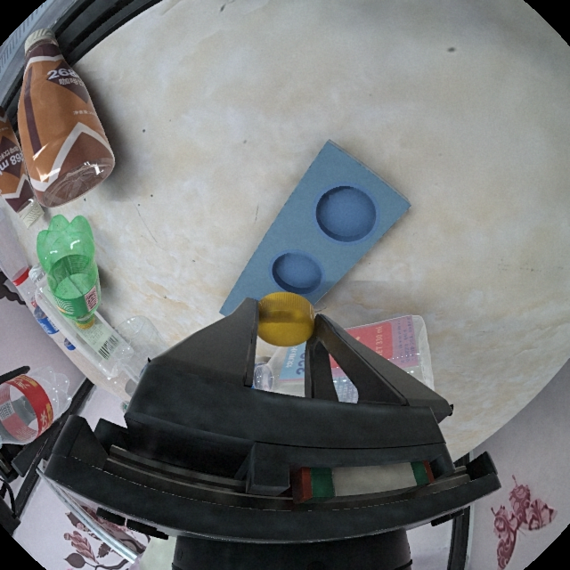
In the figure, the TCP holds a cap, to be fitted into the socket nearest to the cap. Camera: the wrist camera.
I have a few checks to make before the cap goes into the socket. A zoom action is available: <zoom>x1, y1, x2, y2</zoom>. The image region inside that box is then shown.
<zoom>190, 190, 340, 340</zoom>
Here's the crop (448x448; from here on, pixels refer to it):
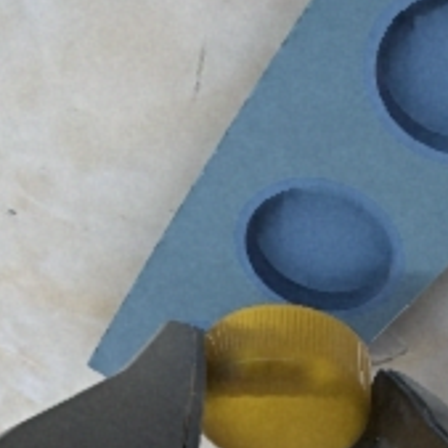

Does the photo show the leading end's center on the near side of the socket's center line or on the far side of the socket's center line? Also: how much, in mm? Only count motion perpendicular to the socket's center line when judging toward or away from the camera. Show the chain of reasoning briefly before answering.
Leading end at (283, 368), socket at (317, 252)
Gap along the axis ≈ 36.4 mm
Pushed straight in, it lands at (326, 245)
Its miss has a component of 9.7 px to the near side
Scale that way ≈ 3.84 px/mm
Offset = 9.7 / 3.84 = 2.5 mm
Final answer: near side, 2.5 mm

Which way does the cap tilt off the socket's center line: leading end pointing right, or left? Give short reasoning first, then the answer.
Leading end at (283, 368)
10 mm back along its center line: (279, 413)
If it were straight, that would be at (267, 411)
The difference has a component of 11.7 px right
At about 6.24 px/mm, that's 11.7 / 6.24 = 1.9 mm
Its rear end leans asin(1.9 / 10) = 11° that way, so its leading end points left
Final answer: left

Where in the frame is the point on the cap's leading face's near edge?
(305, 305)

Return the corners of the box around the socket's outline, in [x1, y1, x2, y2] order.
[245, 187, 392, 311]

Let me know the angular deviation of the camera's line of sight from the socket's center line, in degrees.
38 degrees

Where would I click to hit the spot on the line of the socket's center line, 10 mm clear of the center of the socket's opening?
(307, 282)
